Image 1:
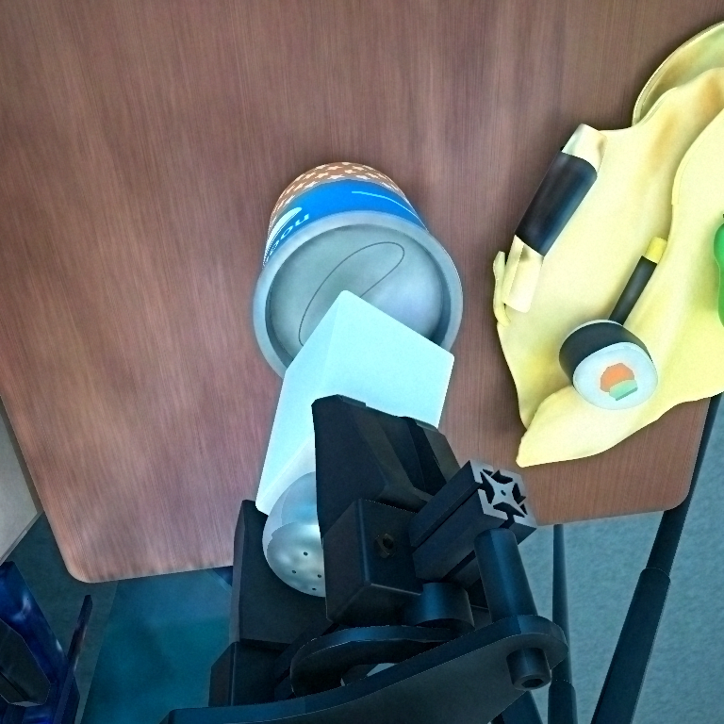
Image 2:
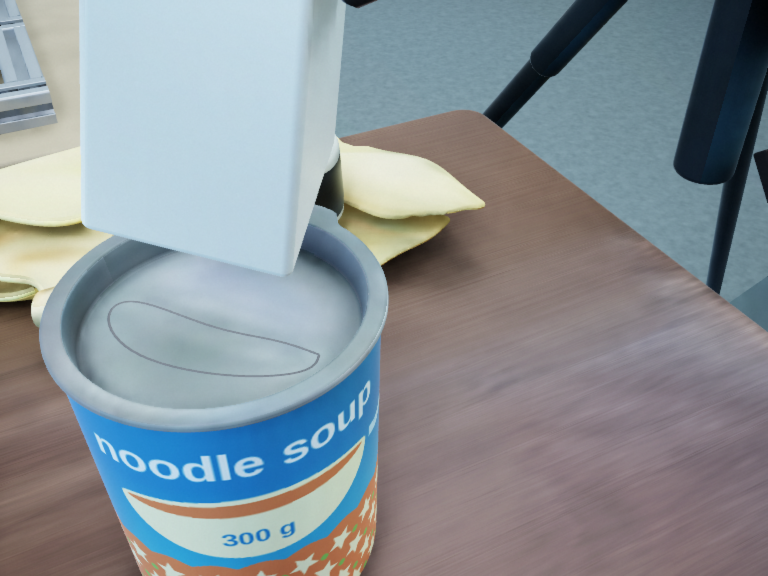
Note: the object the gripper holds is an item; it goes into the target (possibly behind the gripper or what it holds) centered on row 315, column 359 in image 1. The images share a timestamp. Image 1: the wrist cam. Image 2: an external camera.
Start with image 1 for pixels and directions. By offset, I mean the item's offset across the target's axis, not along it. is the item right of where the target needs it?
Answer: no
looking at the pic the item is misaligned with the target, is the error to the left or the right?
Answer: to the left
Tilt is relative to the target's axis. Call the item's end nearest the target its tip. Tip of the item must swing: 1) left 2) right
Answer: 1
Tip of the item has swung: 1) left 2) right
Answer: 2
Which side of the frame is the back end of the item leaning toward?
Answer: Left
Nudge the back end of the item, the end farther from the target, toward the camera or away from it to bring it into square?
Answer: Toward the camera
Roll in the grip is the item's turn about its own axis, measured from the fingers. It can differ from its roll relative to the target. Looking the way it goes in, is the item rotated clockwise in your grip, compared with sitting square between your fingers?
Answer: Yes
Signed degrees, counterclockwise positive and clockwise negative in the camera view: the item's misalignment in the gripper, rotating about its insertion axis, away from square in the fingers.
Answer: -1.8°
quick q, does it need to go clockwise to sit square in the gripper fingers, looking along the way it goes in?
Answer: no
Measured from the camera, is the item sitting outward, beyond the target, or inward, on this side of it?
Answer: Outward
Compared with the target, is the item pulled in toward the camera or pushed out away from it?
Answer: Pushed out
